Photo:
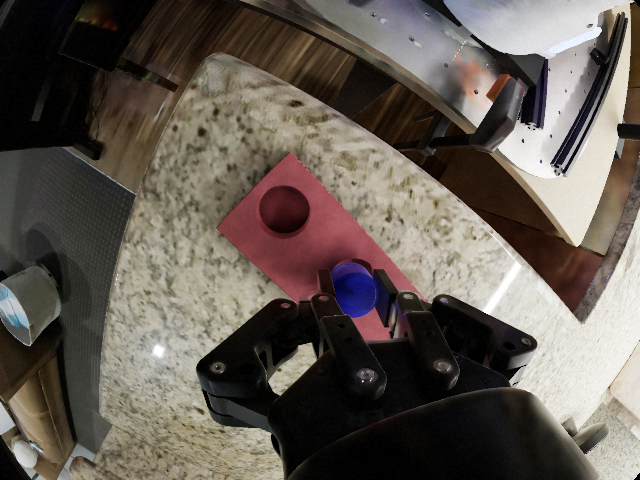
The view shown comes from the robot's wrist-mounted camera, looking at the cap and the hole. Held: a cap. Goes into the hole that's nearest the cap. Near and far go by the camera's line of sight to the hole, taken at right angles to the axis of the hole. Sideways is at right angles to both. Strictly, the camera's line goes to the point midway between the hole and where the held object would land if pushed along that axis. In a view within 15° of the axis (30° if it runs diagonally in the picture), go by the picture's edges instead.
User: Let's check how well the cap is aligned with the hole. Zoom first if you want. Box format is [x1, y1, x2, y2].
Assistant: [270, 200, 400, 330]
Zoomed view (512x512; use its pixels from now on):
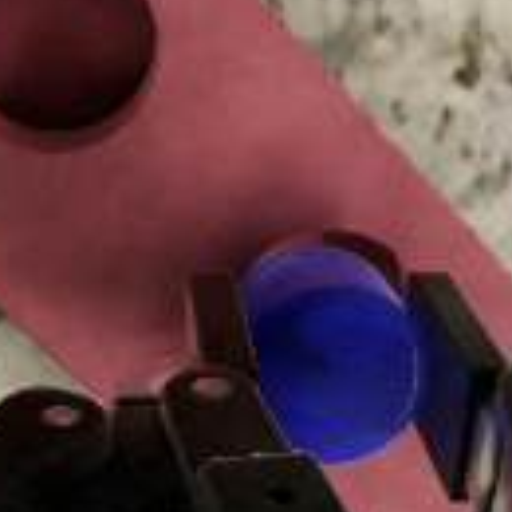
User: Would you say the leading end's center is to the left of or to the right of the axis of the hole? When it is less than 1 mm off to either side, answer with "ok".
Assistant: Left
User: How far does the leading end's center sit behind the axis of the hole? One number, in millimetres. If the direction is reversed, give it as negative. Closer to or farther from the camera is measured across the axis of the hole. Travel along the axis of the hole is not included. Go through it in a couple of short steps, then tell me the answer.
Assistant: Leading end at (310, 331), hole at (325, 321)
Gap along the axis ≈ 8.0 mm
Pushed straight in, it lands at (302, 312)
Its miss has a component of 17.2 px toward the viewer
Scale that way ≈ 5.03 px/mm
Offset = 17.2 / 5.03 = 3.4 mm
=> -3.4
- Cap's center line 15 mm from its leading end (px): (326, 364)
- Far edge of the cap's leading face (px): (341, 406)
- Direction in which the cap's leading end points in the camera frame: [-0.06, -0.18, 0.98]
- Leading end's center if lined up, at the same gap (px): (333, 341)
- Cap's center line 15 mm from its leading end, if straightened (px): (326, 372)
